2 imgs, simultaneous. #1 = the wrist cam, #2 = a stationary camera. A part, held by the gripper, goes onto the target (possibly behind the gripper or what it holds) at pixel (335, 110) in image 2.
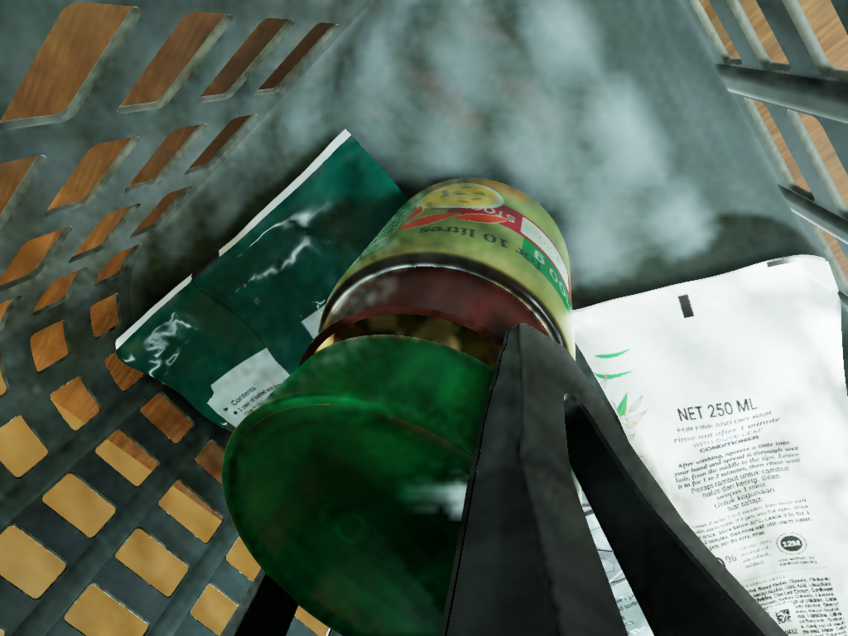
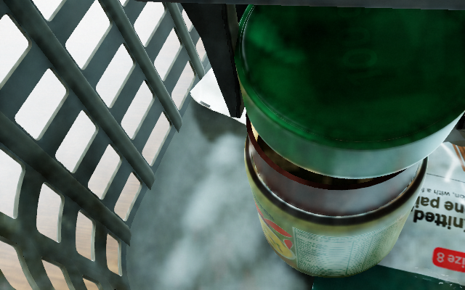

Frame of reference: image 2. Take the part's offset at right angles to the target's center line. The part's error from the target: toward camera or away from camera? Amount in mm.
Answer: Away from camera, 4.7 mm.

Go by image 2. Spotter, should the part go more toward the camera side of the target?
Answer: Yes

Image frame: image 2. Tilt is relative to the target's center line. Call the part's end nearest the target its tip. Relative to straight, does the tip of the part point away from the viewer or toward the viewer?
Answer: away

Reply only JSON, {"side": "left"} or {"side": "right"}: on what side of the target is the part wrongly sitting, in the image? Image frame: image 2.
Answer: {"side": "right"}

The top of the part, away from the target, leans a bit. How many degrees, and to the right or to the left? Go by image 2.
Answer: 3° to the right

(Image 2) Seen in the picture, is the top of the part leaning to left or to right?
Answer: right

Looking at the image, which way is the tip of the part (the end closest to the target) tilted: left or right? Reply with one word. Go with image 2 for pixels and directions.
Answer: left
